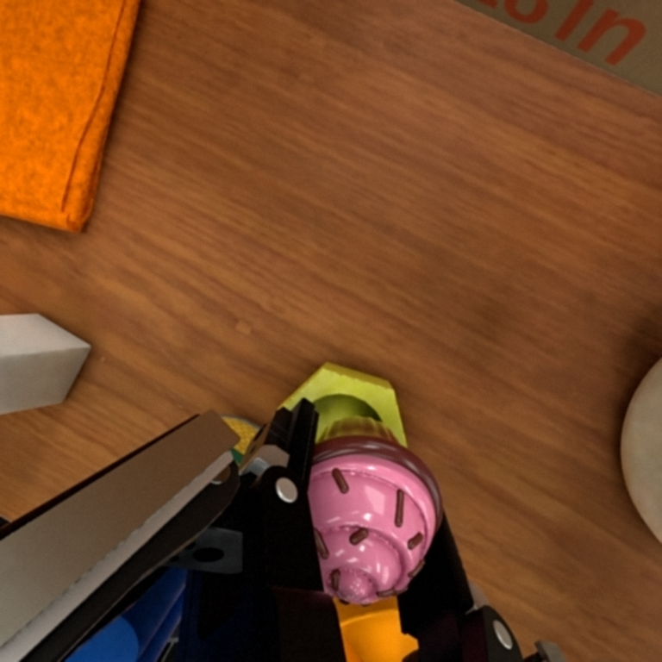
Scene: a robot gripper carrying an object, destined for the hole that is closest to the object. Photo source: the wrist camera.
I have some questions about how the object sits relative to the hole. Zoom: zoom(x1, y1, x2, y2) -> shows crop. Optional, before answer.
zoom(210, 330, 530, 650)
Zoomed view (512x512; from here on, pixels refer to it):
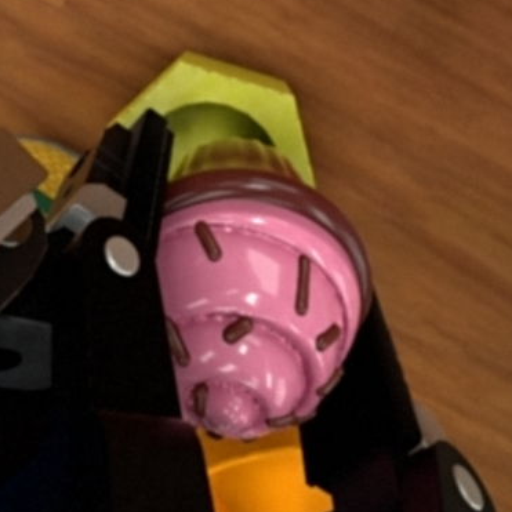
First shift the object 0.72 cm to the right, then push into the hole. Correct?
No. That move goes the wrong way. Swing the object's tail end 18.1 degrees nearer to the camera, pivoting on its leading end. Move the object 0.72 cm to the left. Then guide it straight in.
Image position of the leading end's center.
[234, 193]
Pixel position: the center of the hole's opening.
[206, 176]
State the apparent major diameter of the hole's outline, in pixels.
151 px
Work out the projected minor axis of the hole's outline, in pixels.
147 px
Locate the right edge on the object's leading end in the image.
[304, 196]
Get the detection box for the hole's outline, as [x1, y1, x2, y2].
[132, 102, 282, 249]
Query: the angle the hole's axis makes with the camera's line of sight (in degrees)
19.8 degrees
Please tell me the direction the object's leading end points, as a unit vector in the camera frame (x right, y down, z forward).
[0.06, -0.33, 0.94]
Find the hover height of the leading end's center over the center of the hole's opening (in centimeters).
1.26 cm
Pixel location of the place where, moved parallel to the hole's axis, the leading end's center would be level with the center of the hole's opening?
[234, 175]
